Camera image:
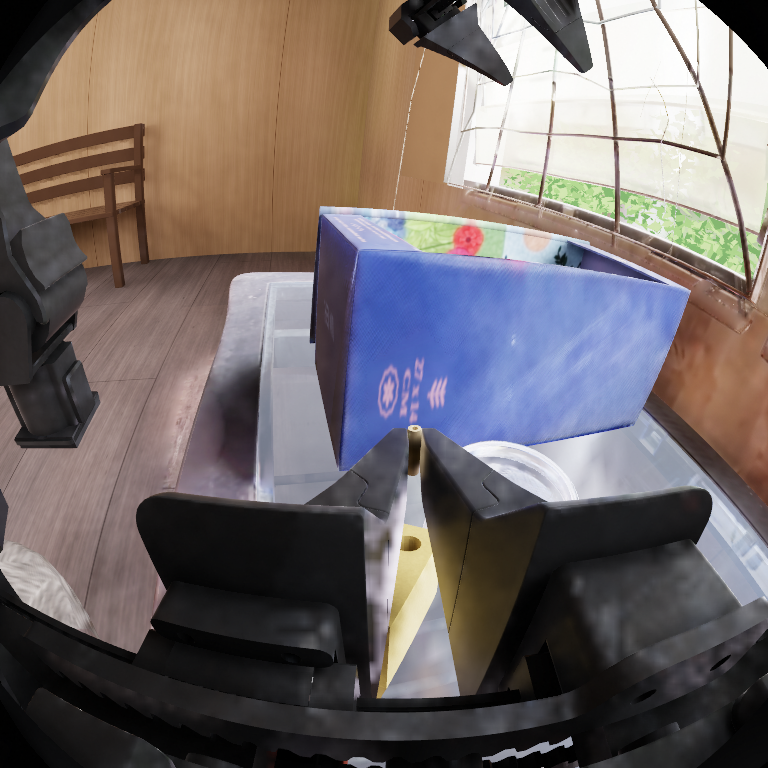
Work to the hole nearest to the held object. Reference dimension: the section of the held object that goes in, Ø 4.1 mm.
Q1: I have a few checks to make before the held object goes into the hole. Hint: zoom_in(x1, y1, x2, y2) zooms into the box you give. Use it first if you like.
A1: zoom_in(300, 400, 490, 590)
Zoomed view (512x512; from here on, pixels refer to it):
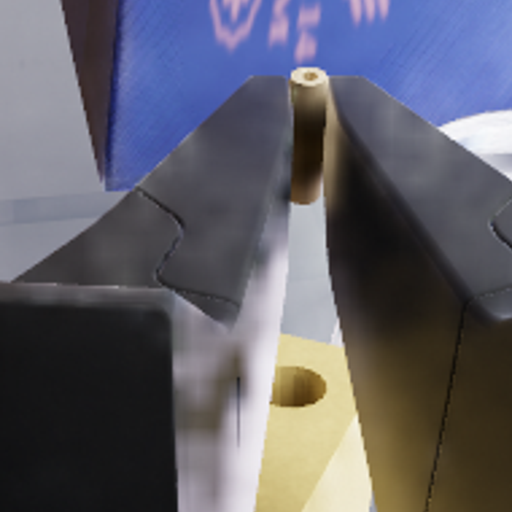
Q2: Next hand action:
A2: Tilt the held object's rear end 11.5° farther from the camera, pivoting on its leading end. Then guide it straight in.
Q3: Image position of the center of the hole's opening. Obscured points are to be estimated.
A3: (290, 386)
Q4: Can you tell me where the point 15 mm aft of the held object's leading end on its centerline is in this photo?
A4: (308, 80)
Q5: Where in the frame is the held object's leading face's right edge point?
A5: (321, 196)
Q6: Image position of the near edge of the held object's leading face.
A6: (302, 206)
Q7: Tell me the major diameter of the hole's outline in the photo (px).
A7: 75 px
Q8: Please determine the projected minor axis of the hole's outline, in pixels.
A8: 42 px
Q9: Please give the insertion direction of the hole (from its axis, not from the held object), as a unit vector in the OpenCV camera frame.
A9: [-0.02, 0.98, 0.20]
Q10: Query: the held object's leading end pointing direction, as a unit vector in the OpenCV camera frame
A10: [0.00, 0.92, 0.39]
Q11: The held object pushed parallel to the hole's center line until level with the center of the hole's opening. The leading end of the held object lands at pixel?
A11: (291, 383)
